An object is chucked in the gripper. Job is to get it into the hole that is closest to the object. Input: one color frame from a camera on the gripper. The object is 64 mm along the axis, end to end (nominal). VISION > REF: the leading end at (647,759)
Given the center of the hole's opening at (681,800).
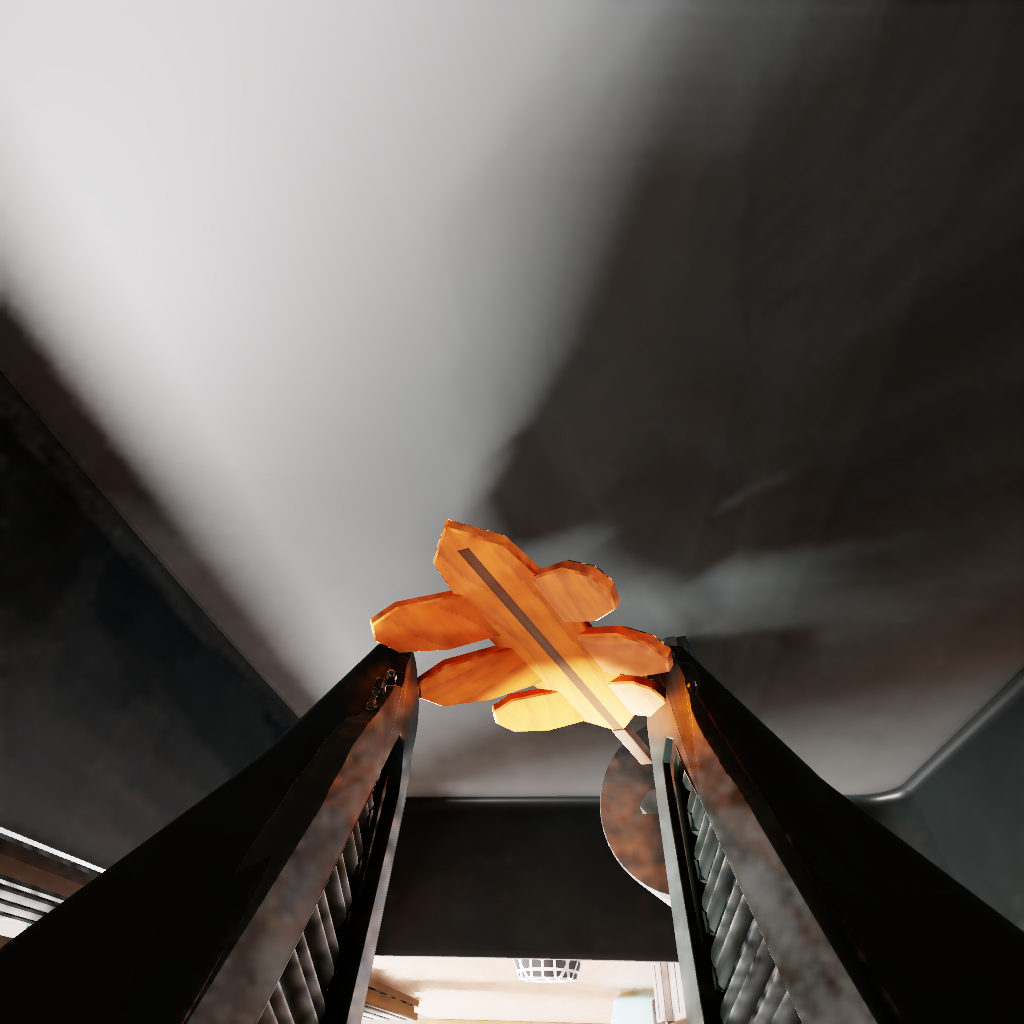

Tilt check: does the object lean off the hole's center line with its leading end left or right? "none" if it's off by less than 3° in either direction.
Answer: right
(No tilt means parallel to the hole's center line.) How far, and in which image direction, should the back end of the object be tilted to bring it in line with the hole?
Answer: 4° to the right
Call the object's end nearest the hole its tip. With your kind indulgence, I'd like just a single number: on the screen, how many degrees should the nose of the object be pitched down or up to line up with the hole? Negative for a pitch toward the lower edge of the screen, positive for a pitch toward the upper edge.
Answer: +5°
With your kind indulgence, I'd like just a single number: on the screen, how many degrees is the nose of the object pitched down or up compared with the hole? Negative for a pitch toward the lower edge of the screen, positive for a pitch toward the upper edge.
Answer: -5°
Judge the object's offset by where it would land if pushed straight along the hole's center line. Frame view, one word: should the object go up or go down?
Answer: down
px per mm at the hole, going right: 5.9
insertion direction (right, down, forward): [0.42, 0.60, 0.68]
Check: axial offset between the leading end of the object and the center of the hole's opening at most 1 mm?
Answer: no
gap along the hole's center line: 5.0 mm
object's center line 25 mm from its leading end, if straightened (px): (599,699)
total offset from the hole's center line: 7.0 mm
